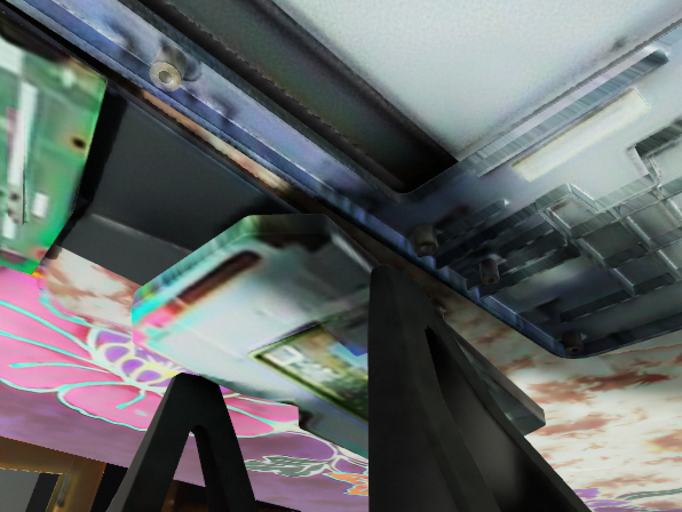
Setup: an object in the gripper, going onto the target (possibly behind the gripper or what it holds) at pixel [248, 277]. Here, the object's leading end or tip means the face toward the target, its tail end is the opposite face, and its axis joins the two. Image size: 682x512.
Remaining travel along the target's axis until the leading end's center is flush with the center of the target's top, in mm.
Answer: 32 mm
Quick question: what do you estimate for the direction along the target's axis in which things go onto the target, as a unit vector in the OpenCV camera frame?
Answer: [0.08, -0.82, 0.56]
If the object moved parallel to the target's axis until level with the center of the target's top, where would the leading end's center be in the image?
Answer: (351, 279)
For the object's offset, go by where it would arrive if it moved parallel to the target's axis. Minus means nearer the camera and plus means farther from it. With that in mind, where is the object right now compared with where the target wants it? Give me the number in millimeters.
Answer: -5 mm
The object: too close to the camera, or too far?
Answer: Too close
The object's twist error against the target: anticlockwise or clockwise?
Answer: The twist error is clockwise.
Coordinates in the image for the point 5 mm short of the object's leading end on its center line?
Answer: (347, 383)
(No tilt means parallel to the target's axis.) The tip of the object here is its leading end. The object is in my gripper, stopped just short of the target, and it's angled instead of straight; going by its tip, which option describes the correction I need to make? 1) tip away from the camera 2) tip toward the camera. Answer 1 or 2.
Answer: 2
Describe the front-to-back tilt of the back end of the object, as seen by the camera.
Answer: Leaning toward the camera
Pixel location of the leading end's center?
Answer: (348, 368)
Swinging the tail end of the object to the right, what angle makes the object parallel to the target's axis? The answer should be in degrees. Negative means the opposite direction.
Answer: +1
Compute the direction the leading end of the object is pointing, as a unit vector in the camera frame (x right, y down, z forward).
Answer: [0.09, -0.78, 0.62]
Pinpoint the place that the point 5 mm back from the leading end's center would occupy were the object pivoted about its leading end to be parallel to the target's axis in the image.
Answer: (347, 384)
